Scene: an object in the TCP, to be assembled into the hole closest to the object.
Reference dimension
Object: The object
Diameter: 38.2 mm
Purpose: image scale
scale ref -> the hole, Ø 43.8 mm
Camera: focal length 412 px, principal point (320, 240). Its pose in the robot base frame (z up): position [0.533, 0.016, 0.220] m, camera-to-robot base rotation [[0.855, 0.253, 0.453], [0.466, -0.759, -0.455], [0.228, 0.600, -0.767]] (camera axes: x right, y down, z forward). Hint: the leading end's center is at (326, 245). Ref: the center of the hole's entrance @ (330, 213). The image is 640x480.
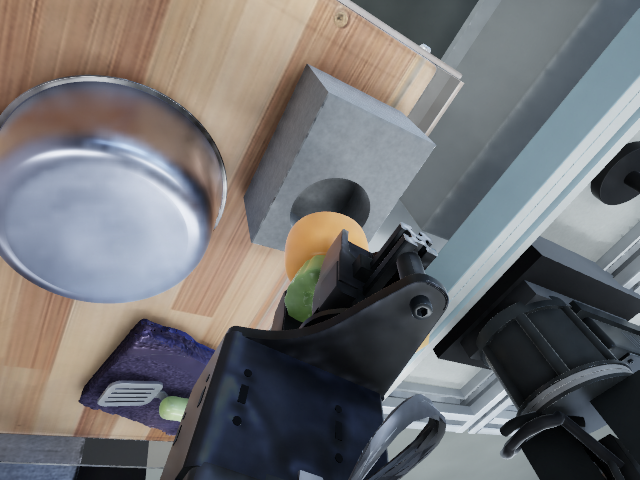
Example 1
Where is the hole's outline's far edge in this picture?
(342, 242)
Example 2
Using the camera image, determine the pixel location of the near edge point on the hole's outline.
(317, 181)
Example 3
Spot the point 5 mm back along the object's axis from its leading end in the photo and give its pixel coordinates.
(326, 250)
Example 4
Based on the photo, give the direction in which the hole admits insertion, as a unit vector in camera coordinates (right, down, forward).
[-0.23, -0.60, 0.77]
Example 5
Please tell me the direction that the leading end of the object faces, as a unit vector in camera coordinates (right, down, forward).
[0.01, -0.52, 0.85]
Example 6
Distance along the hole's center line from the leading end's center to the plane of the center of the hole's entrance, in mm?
27.9 mm
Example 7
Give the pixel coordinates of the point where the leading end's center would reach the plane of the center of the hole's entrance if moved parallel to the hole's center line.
(313, 212)
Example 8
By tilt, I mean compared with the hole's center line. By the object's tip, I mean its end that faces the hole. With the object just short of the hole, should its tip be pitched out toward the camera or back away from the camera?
Out toward the camera
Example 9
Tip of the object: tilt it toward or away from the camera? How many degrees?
Toward, 11°
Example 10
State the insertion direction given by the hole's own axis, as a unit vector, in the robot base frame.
[0.00, 0.00, -1.00]
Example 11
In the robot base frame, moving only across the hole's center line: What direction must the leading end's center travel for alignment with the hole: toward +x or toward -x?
+x
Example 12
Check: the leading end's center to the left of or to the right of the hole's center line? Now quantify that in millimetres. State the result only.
8.0 mm left
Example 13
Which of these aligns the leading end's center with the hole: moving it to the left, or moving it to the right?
right
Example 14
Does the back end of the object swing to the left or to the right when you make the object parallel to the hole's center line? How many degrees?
11° right
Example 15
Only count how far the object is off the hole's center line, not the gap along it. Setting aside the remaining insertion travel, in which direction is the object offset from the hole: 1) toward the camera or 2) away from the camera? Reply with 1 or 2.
1
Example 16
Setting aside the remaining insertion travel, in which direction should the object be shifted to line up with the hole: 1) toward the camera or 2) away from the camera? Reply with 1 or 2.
2
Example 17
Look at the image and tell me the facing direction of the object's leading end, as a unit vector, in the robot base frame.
[0.26, 0.02, -0.96]
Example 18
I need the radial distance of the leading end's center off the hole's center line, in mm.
9.5
